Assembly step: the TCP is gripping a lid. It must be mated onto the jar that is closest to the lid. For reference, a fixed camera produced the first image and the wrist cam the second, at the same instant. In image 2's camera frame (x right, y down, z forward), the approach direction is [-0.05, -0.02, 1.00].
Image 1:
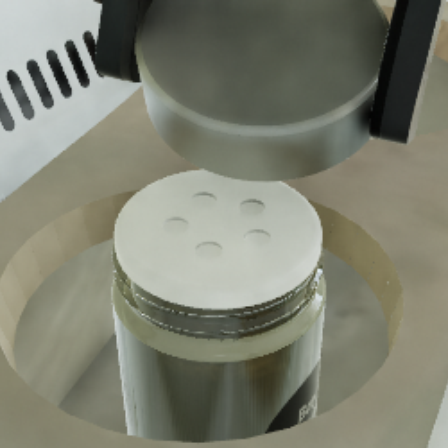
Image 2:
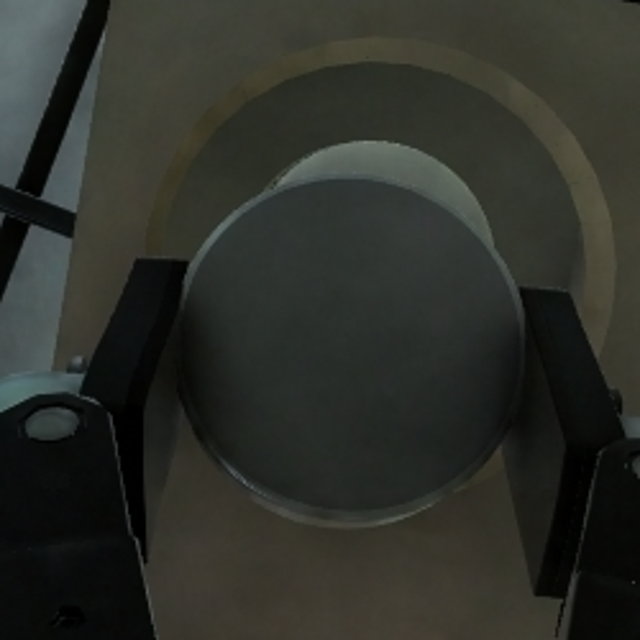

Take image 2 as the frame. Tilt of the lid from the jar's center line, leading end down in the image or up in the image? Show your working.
Leading end at (343, 360)
10 mm back along its center line: (349, 343)
If it were straight, that would be at (349, 366)
The difference has a component of 22.8 px up in the image
At about 7.92 px/mm, that's 22.8 / 7.92 = 2.9 mm
Its rear end leans asin(2.9 / 10) = 17° that way, so its leading end points down in the image
Answer: Down

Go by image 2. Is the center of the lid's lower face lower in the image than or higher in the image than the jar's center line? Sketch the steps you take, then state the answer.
Leading end at (343, 360), jar at (372, 266)
Gap along the axis ≈ 22.6 mm
Pushed straight on, it lands at (333, 350)
Its miss has a component of 83.7 px down in the image
Scale that way ≈ 6.41 px/mm
Offset = 83.7 / 6.41 = 13.1 mm
Answer: Lower

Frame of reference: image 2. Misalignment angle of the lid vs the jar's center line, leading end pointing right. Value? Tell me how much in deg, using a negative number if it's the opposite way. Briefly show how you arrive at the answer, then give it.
Leading end at (343, 360)
10 mm back along its center line: (349, 343)
If it were straight, that would be at (349, 366)
The difference has a component of 0.3 px right
At about 7.91 px/mm, that's 0.3 / 7.91 = 0.0 mm
Its rear end leans asin(0.0 / 10) = 0° that way
Answer: 0
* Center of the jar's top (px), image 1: (219, 223)
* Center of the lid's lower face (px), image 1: (268, 89)
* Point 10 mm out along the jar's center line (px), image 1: (218, 179)
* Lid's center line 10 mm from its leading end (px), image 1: (265, 48)
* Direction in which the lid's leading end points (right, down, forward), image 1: [-0.03, 0.54, 0.84]
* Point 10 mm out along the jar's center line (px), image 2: (379, 265)
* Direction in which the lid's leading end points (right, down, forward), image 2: [-0.05, 0.27, 0.96]
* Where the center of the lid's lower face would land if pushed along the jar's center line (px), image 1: (265, 189)
